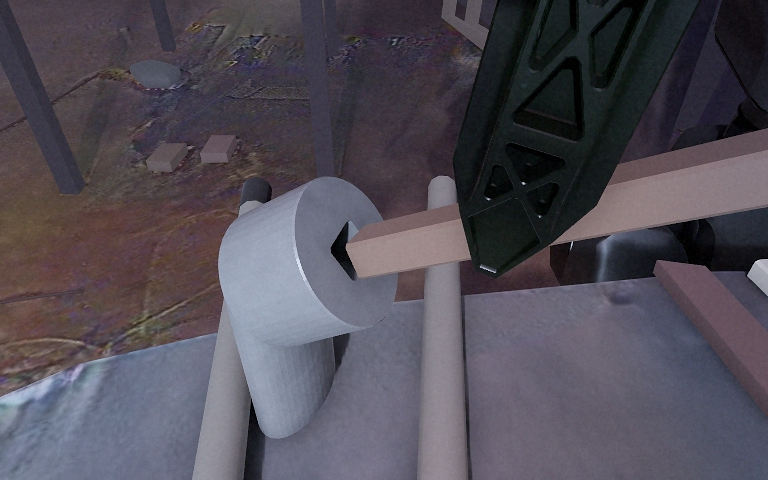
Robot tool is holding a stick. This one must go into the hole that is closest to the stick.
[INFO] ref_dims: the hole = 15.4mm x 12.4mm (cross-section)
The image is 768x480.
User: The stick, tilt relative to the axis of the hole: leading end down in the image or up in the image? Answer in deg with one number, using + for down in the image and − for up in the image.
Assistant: -6
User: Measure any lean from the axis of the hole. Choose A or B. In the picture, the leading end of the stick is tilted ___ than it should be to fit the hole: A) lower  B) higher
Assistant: B
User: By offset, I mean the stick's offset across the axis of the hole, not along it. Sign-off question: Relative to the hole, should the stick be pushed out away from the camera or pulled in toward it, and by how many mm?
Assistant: In toward the camera, 1.0 mm
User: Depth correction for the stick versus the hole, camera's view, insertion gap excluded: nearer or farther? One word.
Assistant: nearer
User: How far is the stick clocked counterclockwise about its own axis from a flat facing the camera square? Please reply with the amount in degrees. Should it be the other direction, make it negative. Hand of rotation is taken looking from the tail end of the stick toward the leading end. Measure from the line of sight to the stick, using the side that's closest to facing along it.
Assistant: 22
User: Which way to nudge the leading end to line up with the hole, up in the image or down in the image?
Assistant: up
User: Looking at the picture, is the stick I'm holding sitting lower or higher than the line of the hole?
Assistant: lower
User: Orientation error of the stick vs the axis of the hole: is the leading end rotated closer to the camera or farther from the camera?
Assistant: closer
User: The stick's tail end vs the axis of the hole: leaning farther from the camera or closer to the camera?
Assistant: farther
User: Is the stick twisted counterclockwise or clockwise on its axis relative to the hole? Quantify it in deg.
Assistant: clockwise, 11 degrees
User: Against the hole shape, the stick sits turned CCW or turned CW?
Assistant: CW
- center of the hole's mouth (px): (351, 249)
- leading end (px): (363, 251)
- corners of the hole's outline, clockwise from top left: (348, 217), (372, 249), (354, 283), (328, 250)
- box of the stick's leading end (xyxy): [344, 223, 380, 280]
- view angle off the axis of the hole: 53 degrees
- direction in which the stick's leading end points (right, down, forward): [-0.84, 0.18, 0.51]
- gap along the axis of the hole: 2.9 mm
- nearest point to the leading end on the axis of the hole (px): (359, 247)
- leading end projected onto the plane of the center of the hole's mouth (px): (355, 254)
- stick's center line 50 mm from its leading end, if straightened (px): (530, 192)
